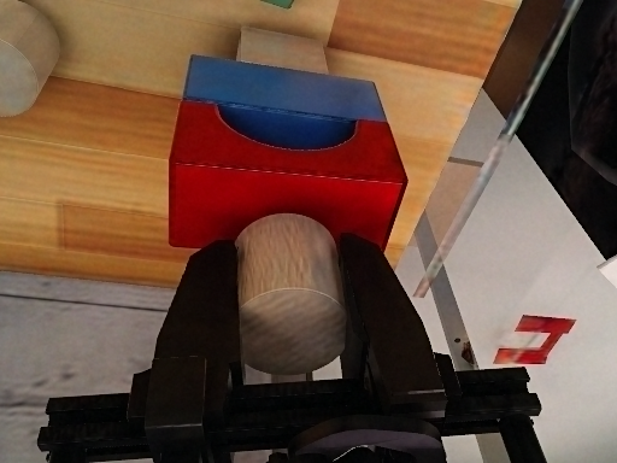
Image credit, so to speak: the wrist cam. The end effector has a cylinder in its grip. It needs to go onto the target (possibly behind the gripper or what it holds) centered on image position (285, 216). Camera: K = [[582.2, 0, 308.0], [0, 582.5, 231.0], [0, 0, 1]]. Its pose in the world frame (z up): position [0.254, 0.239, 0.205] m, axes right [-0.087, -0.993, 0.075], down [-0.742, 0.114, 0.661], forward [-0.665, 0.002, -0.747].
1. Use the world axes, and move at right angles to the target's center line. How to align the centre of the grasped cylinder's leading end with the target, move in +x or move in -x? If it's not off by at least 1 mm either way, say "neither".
+x
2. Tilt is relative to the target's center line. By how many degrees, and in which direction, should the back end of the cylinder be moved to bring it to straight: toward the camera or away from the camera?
5.5°, away from the camera
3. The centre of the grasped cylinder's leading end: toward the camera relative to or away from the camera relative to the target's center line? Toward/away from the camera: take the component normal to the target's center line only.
away
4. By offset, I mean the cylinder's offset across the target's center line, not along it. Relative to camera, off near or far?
Far
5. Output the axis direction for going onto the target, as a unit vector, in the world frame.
[0.00, 0.00, -1.00]
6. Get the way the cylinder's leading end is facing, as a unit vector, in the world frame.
[-0.09, 0.01, -1.00]
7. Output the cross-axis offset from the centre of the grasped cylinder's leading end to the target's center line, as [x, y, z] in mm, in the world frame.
[10.1, -1.6, 0.0]
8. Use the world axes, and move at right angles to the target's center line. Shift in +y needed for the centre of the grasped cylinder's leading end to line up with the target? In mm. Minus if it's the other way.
-1.6
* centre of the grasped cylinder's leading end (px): (284, 255)
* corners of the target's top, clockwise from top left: (168, 159), (410, 181), (382, 263), (167, 249)
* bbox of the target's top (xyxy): [167, 159, 410, 263]
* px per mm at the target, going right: 3.8
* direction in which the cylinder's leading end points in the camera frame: [-0.08, -0.59, 0.81]
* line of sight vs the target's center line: 40.0°
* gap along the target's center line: 4.3 mm
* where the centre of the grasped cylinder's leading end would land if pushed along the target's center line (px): (283, 244)
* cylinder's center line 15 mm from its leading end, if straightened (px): (287, 297)
